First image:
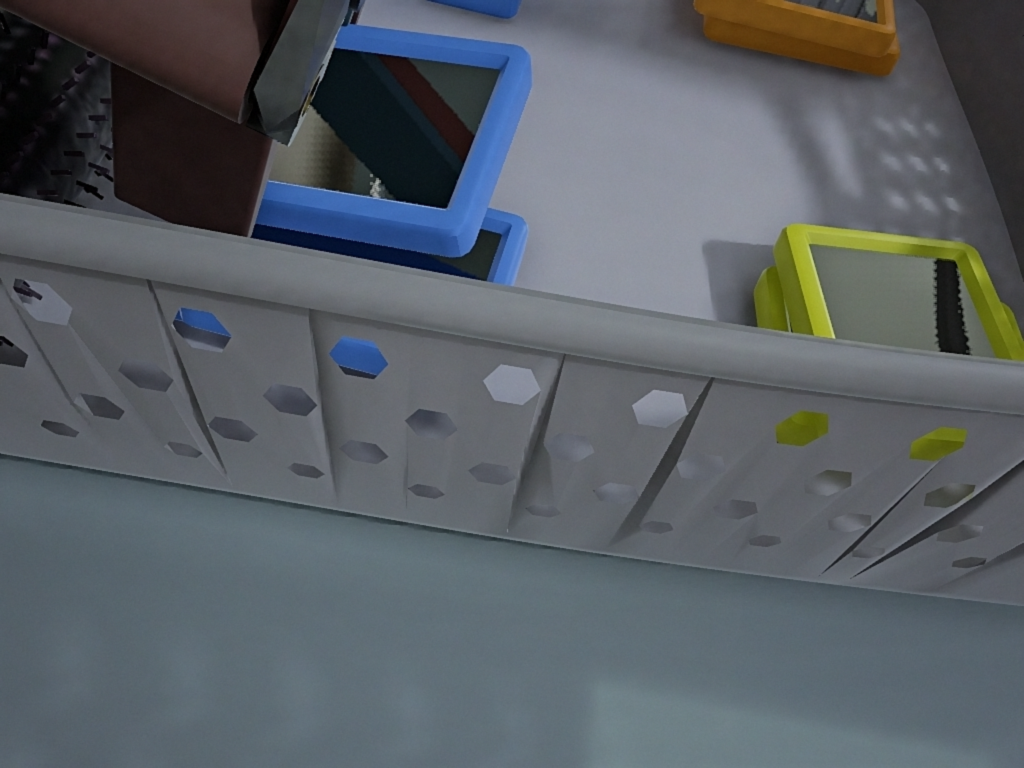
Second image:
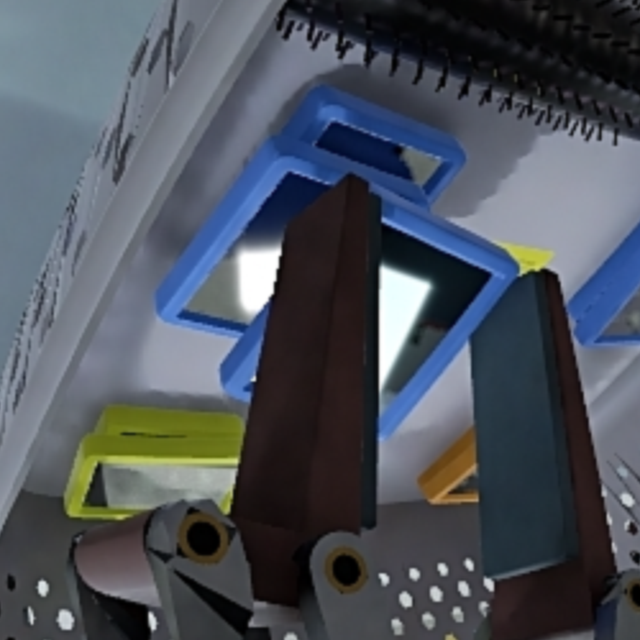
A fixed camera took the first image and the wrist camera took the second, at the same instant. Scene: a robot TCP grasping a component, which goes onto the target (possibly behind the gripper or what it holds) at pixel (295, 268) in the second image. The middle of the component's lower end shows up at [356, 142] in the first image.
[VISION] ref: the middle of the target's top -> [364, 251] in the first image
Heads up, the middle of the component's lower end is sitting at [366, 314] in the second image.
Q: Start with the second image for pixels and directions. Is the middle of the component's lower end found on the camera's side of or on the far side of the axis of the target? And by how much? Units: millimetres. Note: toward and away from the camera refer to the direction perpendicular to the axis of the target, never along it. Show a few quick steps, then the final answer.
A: The second image: leading end at [366, 314], target at [295, 268]
The first image: leading end at [356, 142], target at [364, 251]
Let g be the gap along the axis, d the offset away from the second image's camera, and s the offset to the right in the second image
s ≈ 9.9 mm
In the second image it looks 14.1 mm out along the axis: 0.77 g + 0.64 d - 0.02 s = 14.1
In the first image it looks -1.8 mm across the axis (right is positive): 0.85 d - 0.53 s = -1.8
Solving: g = 15.2 mm, d = 4.1 mm
Answer: 4.1 mm to the far side

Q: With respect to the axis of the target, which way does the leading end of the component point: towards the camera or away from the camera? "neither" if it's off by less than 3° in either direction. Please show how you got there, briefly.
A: Leading end at [366, 314]
10 mm back along its center line: [379, 343]
If it were straight, that would be at [383, 352]
The difference has a component of 7.2 px towards the camera
At about 2.65 px/mm, that's 7.2 / 2.65 = 2.7 mm
Its rear end leans asin(2.7 / 10) = 16° that way, so its leading end points away from the camera
Answer: away

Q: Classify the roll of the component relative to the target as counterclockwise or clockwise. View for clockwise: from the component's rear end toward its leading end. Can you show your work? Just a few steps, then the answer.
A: Across its leading end, its midline runs from [298, 401] to [440, 215]
Matched to the target, that would run from [301, 402] to [437, 213]
So it's rolled about 2° clockwise
Answer: clockwise

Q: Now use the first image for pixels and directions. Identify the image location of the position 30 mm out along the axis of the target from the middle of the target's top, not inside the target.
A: [368, 105]

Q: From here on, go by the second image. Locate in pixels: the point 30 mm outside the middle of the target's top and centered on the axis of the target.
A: [338, 379]

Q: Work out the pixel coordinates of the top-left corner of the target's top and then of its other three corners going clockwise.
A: [285, 150], [438, 206], [303, 355], [152, 322]

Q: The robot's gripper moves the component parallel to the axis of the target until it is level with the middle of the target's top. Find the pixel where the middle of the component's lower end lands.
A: [342, 262]

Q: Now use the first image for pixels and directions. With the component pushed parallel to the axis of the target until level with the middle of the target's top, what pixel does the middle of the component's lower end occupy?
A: [355, 211]

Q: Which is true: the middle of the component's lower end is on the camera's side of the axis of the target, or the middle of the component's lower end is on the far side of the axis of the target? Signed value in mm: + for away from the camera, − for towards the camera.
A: 10.6

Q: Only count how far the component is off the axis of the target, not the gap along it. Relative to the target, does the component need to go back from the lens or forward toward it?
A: Forward toward the lens, 10.6 mm.
